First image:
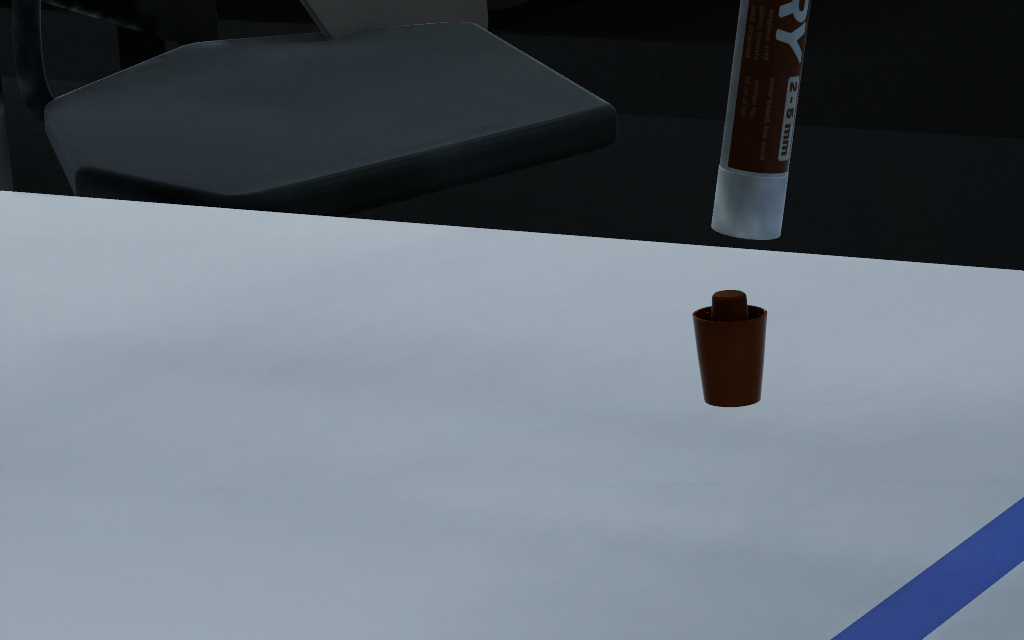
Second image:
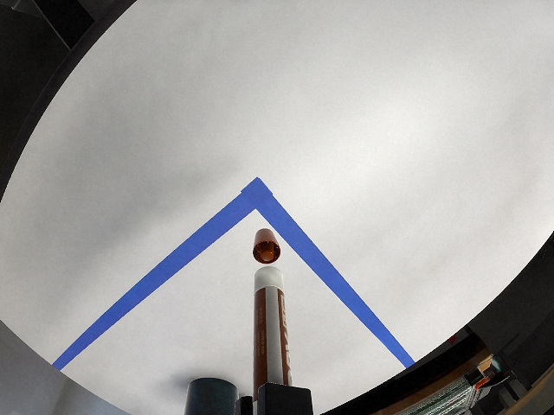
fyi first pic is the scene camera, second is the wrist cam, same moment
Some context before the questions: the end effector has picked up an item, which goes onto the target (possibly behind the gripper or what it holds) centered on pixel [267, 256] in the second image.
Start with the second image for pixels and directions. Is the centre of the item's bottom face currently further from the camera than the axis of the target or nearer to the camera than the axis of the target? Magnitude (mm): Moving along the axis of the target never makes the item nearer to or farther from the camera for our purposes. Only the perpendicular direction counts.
4.9 mm further
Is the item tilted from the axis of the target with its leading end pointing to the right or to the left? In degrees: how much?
4.1° right
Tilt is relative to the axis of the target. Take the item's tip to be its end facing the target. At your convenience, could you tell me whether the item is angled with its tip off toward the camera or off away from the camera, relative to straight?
Toward
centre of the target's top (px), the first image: (729, 293)
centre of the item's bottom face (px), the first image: (745, 231)
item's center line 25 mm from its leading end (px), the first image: (758, 135)
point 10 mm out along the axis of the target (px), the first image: (727, 255)
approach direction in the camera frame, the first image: [0.04, 0.97, 0.25]
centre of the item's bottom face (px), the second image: (268, 276)
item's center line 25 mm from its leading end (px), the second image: (269, 307)
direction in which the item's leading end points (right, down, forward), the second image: [-0.04, -0.50, 0.87]
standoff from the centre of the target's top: 15.6 mm
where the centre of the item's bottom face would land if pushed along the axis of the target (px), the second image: (266, 262)
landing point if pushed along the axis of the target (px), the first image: (747, 291)
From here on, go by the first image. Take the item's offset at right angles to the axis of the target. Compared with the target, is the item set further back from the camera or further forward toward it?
Further back
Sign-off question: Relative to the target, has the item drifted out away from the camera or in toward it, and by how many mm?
Out away from the camera, 1.7 mm
